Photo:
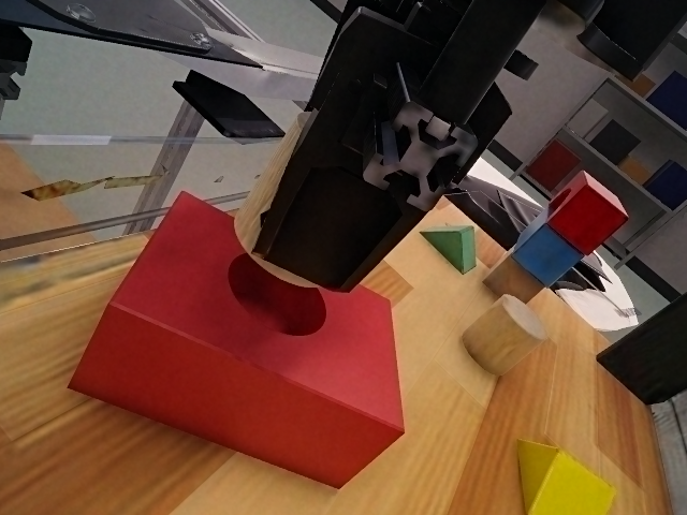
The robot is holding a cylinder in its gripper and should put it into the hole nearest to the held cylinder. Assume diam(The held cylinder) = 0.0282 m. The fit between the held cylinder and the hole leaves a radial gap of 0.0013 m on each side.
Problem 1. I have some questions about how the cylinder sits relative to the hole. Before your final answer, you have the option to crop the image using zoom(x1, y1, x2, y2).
zoom(100, 60, 400, 360)
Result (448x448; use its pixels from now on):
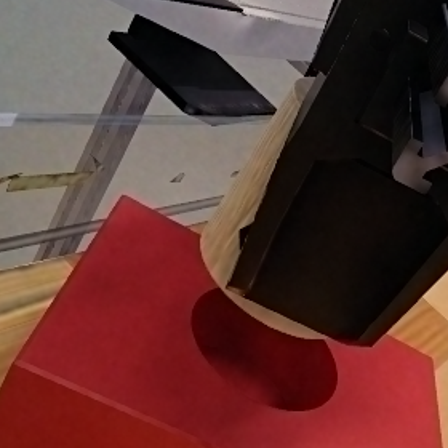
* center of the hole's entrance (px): [267, 345]
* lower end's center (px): [277, 277]
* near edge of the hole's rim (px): [237, 390]
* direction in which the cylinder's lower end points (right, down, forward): [-0.55, 0.69, 0.46]
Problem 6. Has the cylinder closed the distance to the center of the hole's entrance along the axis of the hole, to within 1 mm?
no
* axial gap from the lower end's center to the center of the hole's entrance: 0.018 m
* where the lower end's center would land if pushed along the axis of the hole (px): [227, 348]
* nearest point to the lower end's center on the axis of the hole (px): [317, 277]
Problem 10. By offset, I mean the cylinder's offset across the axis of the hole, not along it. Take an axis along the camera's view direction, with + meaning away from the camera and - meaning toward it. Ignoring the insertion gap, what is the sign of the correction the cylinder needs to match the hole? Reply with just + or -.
+
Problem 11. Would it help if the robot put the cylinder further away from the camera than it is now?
Yes
